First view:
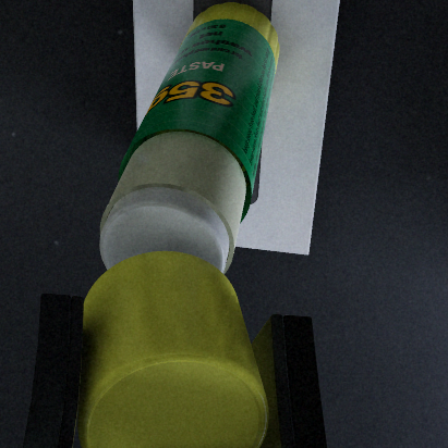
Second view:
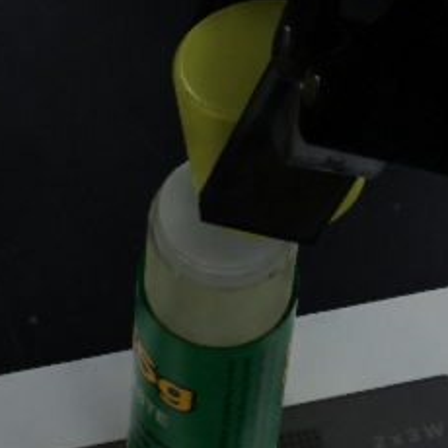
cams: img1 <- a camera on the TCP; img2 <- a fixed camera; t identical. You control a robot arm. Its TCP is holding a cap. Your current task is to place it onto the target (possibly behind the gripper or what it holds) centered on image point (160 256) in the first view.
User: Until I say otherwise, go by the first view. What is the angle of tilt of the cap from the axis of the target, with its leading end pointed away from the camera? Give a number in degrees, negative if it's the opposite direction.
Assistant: +11
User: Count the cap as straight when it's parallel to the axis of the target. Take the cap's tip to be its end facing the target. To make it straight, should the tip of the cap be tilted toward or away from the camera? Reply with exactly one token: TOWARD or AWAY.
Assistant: TOWARD
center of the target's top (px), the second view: (225, 211)
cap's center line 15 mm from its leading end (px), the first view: (167, 370)
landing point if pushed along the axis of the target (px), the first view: (167, 296)
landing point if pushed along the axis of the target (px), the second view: (277, 194)
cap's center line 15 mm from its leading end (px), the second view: (269, 115)
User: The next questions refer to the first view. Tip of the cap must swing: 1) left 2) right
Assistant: 2
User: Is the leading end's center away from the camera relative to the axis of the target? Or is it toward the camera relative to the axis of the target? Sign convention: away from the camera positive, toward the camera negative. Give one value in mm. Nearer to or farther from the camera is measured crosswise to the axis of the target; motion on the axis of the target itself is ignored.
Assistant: +9.2
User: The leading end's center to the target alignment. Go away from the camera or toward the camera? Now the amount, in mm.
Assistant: 9.2 mm toward
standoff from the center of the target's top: 6.5 mm
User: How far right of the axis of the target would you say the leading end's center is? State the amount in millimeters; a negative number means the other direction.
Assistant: +3.7
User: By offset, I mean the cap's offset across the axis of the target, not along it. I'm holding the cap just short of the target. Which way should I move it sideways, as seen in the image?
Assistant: Left.
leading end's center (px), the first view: (160, 318)
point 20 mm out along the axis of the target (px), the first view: (136, 328)
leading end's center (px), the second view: (280, 176)
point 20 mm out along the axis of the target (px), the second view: (231, 153)
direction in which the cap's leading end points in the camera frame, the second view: [0.12, 0.67, 0.73]
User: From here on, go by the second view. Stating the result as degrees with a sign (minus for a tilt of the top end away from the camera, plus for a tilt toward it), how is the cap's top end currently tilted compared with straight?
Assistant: -13°
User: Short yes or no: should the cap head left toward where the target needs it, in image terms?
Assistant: Yes
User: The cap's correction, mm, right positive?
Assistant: -8.9 mm
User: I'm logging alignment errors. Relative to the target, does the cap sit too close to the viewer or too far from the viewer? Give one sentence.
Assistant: It sits too far from the viewer.
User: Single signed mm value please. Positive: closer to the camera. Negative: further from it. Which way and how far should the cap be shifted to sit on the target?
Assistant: 4.5
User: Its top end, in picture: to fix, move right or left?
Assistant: right
